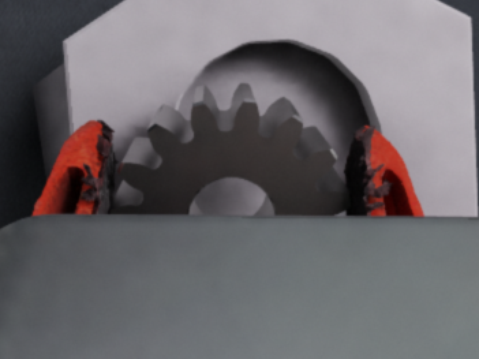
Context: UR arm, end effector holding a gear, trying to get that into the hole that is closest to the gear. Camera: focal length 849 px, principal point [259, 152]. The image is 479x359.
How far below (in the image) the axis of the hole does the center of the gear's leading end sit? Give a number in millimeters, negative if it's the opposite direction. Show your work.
Leading end at [229, 187], hole at [275, 147]
Gap along the axis ≈ 7.1 mm
Pushed straight in, it lands at [229, 182]
Its miss has a component of 35.3 px down in the image
Scale that way ≈ 4.74 px/mm
Offset = 35.3 / 4.74 = 7.4 mm
=> 7.4
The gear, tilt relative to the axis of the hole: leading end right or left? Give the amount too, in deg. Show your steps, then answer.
Leading end at [229, 187]
20 mm back along its center line: [231, 212]
If it were straight, that would be at [229, 201]
The difference has a component of 1.6 px right
At about 5.61 px/mm, that's 1.6 / 5.61 = 0.3 mm
Its back end leans asin(0.3 / 20) = 1° that way, so its leading end points left
=> 1 deg left
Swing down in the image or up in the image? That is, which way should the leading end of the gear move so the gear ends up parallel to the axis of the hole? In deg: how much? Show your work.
Leading end at [229, 187]
20 mm back along its center line: [231, 212]
If it were straight, that would be at [229, 201]
The difference has a component of 10.8 px down in the image
At about 5.55 px/mm, that's 10.8 / 5.55 = 1.9 mm
Its back end leans asin(1.9 / 20) = 5° that way, so its leading end points up in the image
=> 5 deg down
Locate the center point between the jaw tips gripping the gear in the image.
[230, 161]
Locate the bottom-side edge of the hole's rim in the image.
[275, 253]
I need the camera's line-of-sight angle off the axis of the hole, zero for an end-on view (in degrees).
6
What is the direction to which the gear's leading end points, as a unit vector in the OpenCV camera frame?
[-0.05, -0.19, 0.98]
